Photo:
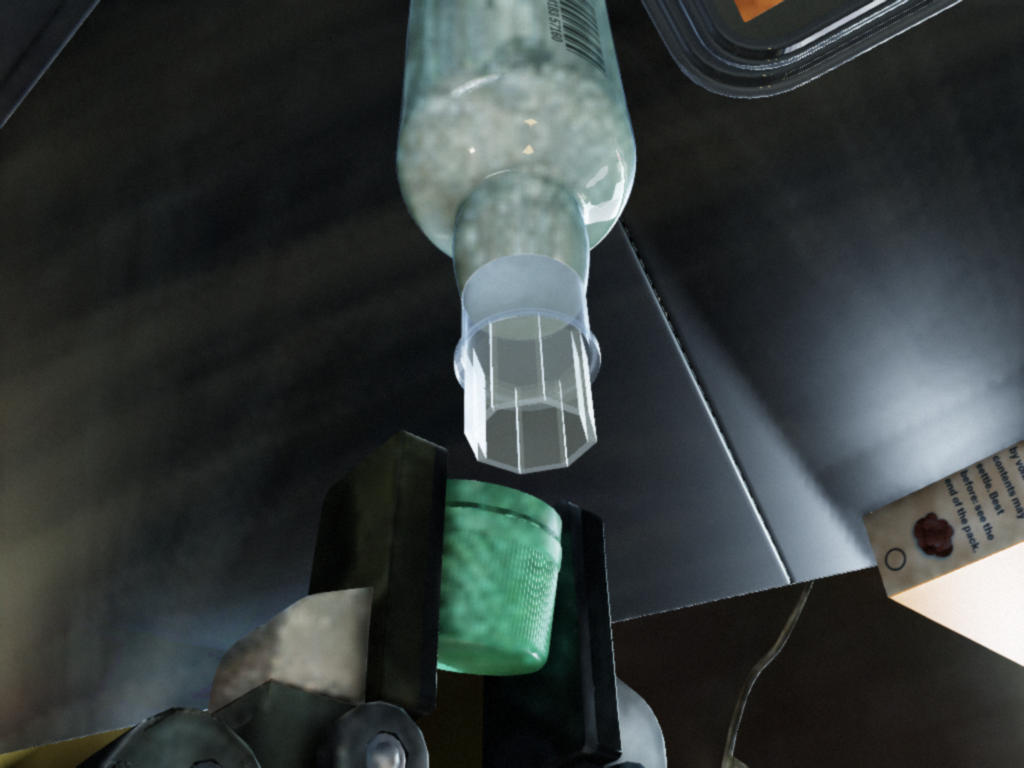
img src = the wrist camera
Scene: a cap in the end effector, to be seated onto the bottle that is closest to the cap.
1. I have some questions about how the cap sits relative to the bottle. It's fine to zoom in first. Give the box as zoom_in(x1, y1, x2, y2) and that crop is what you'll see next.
zoom_in(240, 298, 710, 768)
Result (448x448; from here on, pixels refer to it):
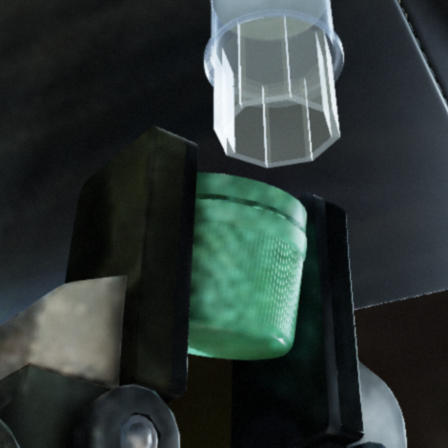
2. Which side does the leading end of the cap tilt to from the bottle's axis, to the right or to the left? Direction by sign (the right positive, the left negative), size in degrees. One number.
9
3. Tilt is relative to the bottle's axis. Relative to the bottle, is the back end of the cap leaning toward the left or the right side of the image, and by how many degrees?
Toward the left side, 9 degrees
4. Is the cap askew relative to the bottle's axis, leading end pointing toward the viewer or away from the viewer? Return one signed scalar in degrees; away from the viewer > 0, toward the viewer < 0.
-10
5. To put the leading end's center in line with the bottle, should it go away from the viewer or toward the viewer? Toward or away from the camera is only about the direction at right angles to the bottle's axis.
Toward
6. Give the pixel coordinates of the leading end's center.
[227, 204]
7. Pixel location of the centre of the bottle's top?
[277, 133]
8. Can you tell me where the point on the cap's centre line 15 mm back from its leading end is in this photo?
[212, 299]
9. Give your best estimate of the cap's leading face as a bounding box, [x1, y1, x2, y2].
[148, 171, 306, 233]
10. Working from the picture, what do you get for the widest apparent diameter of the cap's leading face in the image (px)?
160 px
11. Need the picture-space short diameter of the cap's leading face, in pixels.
56 px
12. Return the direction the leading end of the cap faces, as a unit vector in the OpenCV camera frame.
[0.13, -0.86, 0.48]
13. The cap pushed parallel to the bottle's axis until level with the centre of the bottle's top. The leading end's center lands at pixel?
[226, 143]
